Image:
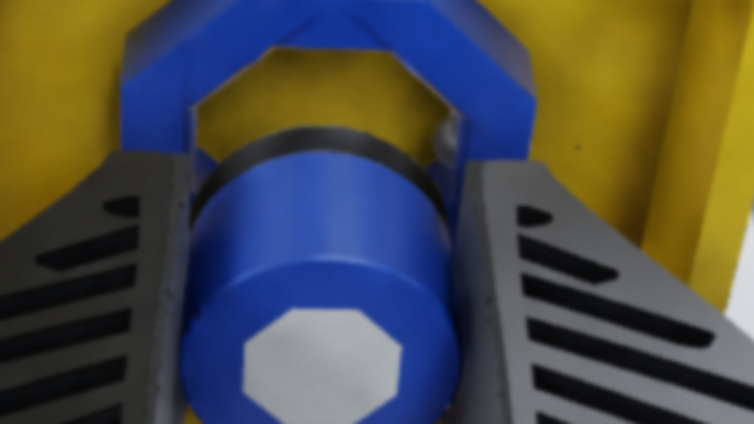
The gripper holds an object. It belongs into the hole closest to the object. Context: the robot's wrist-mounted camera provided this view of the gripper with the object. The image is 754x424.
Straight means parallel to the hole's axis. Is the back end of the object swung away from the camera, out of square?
No
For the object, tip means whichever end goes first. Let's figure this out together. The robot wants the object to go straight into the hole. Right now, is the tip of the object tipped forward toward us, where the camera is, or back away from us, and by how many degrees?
Back away from us, 4 degrees.
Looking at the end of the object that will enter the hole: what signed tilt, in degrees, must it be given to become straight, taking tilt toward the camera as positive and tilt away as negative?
4°
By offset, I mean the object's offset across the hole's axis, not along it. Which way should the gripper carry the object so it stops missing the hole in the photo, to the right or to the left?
It should carry it to the right.
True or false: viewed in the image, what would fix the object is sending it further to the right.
True
